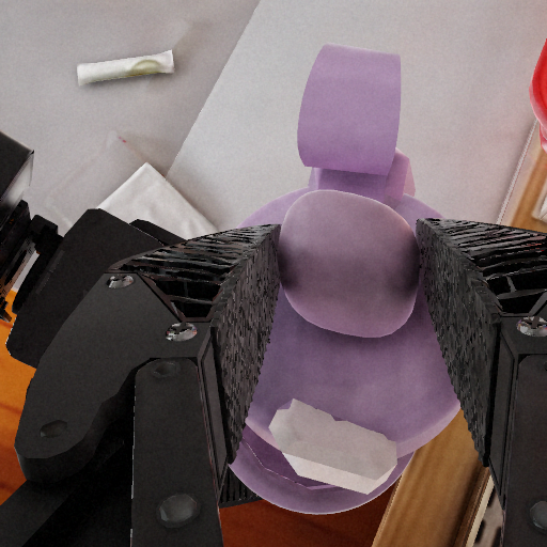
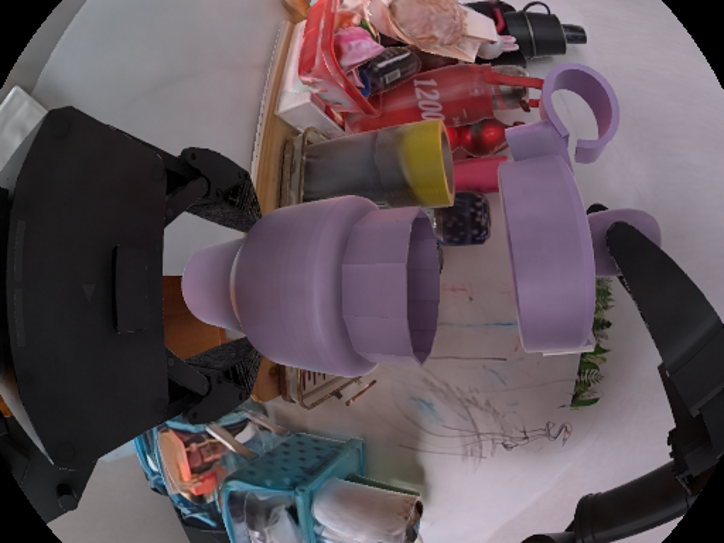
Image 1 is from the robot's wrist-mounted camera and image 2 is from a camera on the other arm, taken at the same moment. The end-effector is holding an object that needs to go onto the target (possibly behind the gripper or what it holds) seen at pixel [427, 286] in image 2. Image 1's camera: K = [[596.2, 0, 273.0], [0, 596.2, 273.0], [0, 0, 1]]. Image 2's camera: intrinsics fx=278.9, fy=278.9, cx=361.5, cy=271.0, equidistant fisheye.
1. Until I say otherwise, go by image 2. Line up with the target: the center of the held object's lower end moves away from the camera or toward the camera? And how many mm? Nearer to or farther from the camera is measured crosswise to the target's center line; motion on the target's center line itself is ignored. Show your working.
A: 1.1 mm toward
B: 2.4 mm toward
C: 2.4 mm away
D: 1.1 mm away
Leading end at (518, 256), target at (427, 286)
Gap along the axis ≈ 41.8 mm
Pushed straight on, it lands at (425, 259)
Its miss has a component of 1.1 px toward the camera
Scale that way ≈ 0.46 px/mm
Offset = 1.1 / 0.46 = 2.4 mm
Answer: C
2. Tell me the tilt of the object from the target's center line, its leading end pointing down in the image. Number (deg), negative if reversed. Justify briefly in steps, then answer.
Leading end at (518, 256)
50 mm back along its center line: (625, 240)
If it were straight, that would be at (619, 255)
The difference has a component of 12.5 px up in the image
At about 2.39 px/mm, that's 12.5 / 2.39 = 5.2 mm
Its rear end leans asin(5.2 / 50) = 6° that way, so its leading end points down in the image
Answer: 6
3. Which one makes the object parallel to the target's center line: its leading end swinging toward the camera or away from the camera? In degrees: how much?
Toward, 11°
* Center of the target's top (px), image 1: (323, 389)
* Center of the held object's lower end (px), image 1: (343, 333)
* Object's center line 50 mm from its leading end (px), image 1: (337, 255)
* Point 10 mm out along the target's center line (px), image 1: (326, 386)
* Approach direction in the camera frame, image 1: [-0.01, 0.30, 0.95]
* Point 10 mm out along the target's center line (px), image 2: (448, 286)
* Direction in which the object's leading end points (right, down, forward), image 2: [-0.79, 0.12, 0.59]
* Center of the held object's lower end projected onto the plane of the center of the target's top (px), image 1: (330, 356)
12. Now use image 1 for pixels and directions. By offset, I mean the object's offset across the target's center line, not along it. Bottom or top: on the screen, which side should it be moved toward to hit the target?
bottom
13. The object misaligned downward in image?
No
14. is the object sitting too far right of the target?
yes
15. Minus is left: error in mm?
2.7 mm
